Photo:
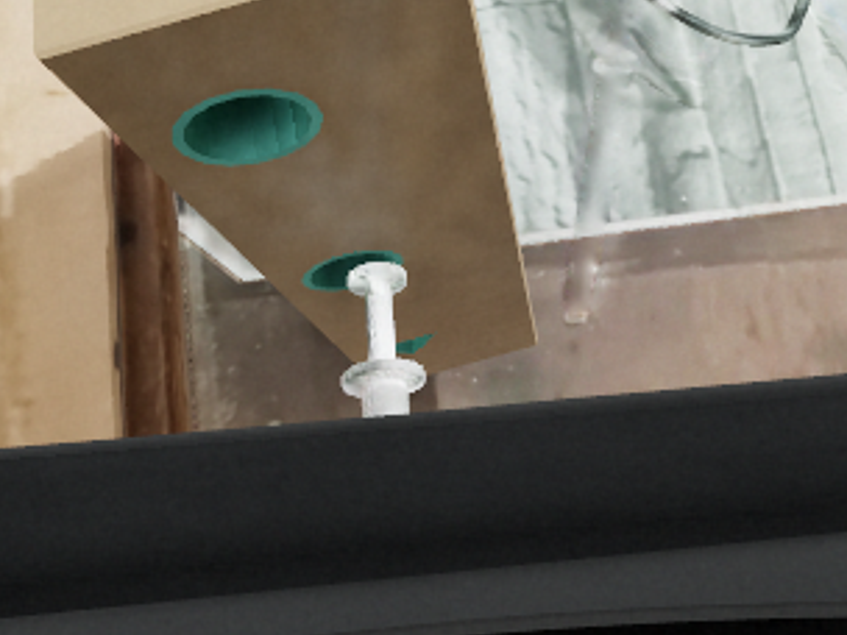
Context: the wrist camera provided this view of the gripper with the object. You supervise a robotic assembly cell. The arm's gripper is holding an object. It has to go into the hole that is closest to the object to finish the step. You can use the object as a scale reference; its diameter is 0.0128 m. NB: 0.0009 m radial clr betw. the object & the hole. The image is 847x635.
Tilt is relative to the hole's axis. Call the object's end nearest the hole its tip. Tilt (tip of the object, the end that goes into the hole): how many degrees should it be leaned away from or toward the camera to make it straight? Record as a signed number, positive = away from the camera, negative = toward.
-8°
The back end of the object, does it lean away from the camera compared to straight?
No
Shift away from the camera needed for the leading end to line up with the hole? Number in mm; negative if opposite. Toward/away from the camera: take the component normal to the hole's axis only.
0.3
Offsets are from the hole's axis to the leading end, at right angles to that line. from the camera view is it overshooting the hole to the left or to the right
to the right
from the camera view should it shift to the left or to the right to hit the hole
to the left
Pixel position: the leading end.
(377, 276)
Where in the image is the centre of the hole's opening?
(353, 271)
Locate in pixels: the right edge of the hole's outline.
(396, 262)
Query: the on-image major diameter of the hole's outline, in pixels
86
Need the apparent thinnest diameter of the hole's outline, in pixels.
30
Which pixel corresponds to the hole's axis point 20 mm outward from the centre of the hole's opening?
(375, 388)
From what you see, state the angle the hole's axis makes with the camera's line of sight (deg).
70
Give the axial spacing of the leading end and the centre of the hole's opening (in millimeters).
1.9
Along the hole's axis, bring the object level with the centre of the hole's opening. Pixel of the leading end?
(374, 265)
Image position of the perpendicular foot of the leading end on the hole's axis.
(355, 281)
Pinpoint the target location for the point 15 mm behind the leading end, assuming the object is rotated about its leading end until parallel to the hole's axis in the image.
(395, 363)
